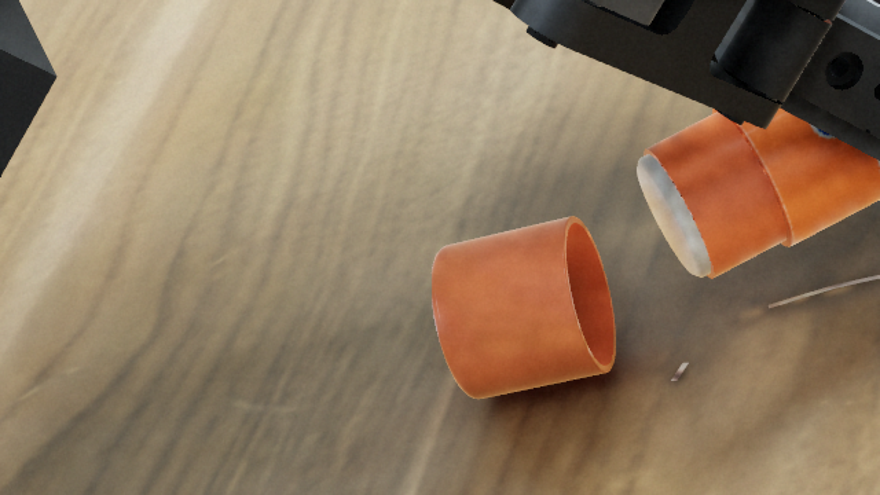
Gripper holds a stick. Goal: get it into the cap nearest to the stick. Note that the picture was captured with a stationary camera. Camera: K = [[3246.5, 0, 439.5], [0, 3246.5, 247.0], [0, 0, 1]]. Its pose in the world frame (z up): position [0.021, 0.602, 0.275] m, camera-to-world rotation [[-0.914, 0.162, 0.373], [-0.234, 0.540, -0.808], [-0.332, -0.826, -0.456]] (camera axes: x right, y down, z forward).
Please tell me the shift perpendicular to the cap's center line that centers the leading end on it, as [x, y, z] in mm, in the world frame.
[-0.6, 6.0, -7.4]
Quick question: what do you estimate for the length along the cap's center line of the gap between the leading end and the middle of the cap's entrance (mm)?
15.3 mm
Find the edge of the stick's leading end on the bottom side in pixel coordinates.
(696, 280)
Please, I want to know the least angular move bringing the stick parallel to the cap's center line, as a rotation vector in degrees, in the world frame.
[0, -3, -26]
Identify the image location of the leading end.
(665, 220)
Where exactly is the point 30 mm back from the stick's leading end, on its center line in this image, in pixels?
(820, 139)
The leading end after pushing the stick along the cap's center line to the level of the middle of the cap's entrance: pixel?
(580, 239)
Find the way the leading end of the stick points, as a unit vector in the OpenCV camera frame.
[-0.88, 0.46, -0.08]
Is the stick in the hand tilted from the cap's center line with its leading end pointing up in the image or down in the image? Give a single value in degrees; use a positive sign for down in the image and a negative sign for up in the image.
14.9
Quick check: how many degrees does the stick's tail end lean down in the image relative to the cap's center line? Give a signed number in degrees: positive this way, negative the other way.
-14.9
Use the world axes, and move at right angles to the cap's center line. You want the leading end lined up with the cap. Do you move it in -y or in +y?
+y
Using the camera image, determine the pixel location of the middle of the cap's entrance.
(590, 294)
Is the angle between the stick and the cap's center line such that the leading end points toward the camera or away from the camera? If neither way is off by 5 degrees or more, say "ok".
Toward
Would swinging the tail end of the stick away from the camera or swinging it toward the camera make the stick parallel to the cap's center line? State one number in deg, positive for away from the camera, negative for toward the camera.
-21.4
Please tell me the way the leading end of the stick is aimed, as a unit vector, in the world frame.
[0.85, 0.52, -0.05]
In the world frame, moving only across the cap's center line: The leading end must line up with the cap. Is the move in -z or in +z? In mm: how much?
-z, 7.4 mm
